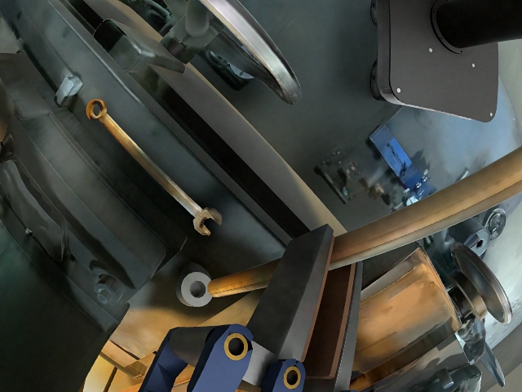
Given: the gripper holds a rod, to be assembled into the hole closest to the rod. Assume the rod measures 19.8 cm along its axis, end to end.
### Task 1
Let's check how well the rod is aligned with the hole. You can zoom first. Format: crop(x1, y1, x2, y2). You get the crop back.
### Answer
crop(160, 240, 260, 340)
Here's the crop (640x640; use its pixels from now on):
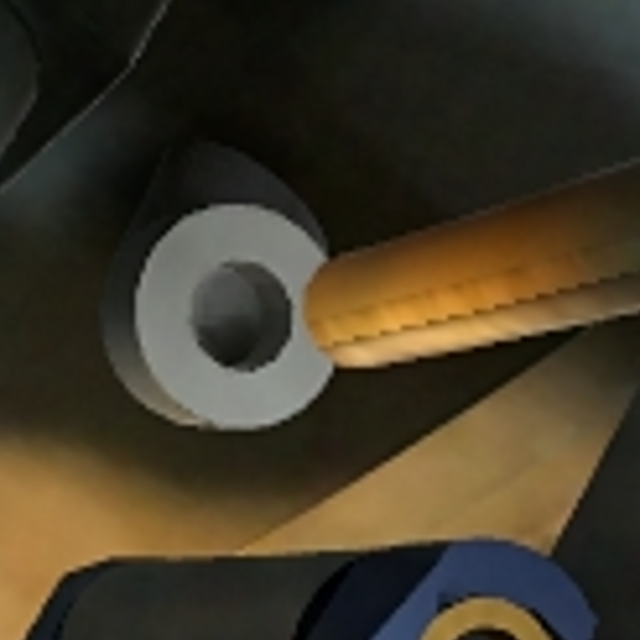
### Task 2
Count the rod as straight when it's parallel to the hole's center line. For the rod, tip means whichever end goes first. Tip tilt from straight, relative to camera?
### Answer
4° toward the camera.
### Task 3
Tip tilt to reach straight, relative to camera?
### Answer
4° away from the camera.
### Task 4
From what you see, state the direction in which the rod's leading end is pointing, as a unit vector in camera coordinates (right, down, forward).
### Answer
[-0.62, 0.41, 0.67]
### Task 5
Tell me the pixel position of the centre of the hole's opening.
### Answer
(242, 315)
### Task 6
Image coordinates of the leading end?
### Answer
(353, 311)
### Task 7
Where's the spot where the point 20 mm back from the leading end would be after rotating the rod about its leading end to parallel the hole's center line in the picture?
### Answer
(439, 303)
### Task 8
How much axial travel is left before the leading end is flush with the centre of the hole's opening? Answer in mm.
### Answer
33 mm
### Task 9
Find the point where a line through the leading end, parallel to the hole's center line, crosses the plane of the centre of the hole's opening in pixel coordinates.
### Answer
(242, 320)
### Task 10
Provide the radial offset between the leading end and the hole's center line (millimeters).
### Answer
1
